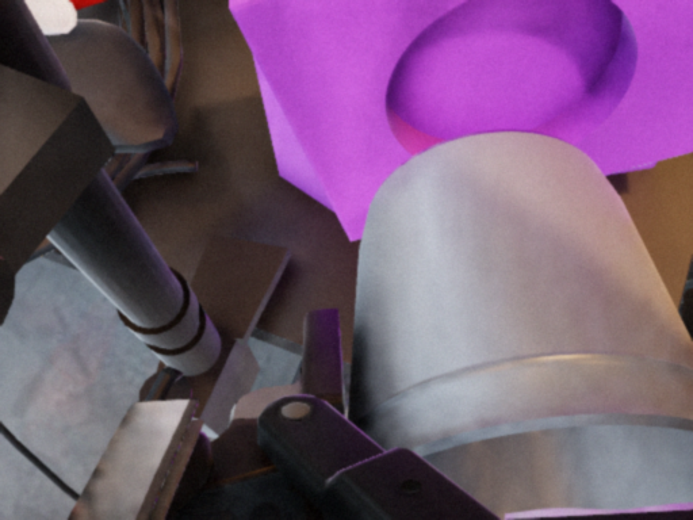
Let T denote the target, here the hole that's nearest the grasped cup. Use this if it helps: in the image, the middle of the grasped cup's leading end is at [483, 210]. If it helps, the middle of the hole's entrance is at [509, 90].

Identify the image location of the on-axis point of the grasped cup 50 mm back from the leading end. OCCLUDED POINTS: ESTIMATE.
[519, 397]

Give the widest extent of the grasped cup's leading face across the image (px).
237 px

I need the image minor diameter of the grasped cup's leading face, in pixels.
145 px

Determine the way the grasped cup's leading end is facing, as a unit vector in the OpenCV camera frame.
[-0.05, -0.81, 0.58]

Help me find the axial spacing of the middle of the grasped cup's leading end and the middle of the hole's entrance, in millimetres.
33 mm

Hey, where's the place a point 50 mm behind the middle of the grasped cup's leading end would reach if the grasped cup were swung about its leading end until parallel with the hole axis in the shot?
[532, 398]

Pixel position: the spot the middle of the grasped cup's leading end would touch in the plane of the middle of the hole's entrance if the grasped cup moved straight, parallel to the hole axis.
[457, 113]

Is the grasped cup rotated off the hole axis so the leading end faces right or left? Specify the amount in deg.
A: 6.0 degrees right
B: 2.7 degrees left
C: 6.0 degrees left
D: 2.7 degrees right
D

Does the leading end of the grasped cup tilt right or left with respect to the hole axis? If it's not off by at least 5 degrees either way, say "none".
none

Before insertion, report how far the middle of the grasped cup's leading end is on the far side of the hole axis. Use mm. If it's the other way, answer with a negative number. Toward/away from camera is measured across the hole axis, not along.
2

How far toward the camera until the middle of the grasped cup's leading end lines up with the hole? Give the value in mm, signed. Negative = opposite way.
2

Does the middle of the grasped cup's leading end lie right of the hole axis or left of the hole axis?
left

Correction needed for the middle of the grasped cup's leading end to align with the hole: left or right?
right

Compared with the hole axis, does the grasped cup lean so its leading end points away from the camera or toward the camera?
away

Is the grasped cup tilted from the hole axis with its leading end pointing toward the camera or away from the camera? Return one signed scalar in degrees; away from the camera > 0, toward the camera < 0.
2.3
